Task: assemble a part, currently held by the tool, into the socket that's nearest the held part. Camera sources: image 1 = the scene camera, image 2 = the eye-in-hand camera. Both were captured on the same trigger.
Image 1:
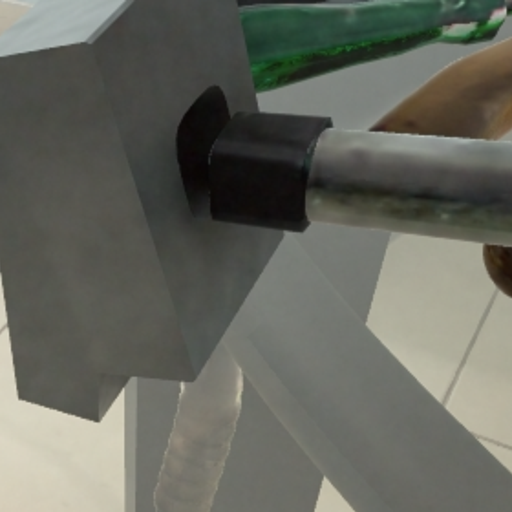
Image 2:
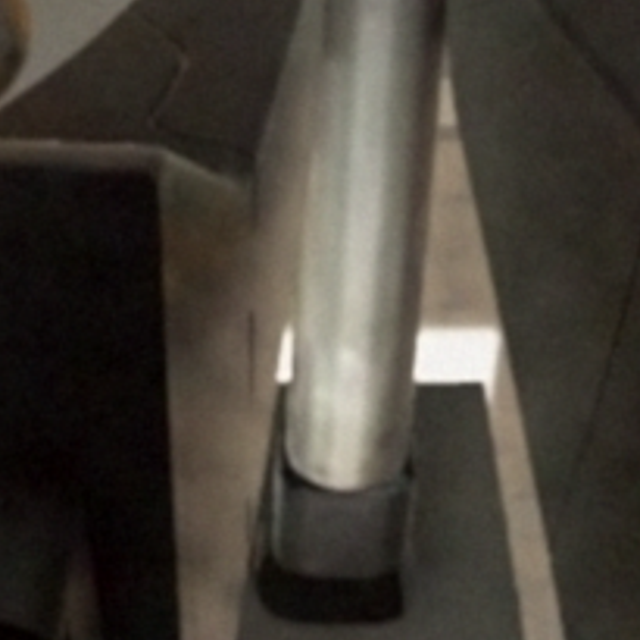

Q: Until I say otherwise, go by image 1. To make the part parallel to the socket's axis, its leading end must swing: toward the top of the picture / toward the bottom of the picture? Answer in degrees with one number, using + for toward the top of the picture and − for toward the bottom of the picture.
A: -9

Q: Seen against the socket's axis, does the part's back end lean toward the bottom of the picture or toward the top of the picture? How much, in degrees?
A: down, 9°

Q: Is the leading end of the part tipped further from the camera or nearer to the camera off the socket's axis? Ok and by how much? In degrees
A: nearer, 7°

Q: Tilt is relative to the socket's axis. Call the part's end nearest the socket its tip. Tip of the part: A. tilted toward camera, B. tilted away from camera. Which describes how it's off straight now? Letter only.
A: A
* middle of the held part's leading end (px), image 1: (221, 166)
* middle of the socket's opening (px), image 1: (208, 153)
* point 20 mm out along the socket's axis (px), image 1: (343, 143)
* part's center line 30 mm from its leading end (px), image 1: (437, 187)
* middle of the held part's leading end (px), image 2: (339, 539)
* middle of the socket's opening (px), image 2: (335, 562)
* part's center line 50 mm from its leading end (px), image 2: (366, 161)
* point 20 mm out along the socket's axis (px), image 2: (353, 461)
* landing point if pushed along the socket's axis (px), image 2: (338, 547)
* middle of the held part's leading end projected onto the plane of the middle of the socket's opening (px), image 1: (210, 166)
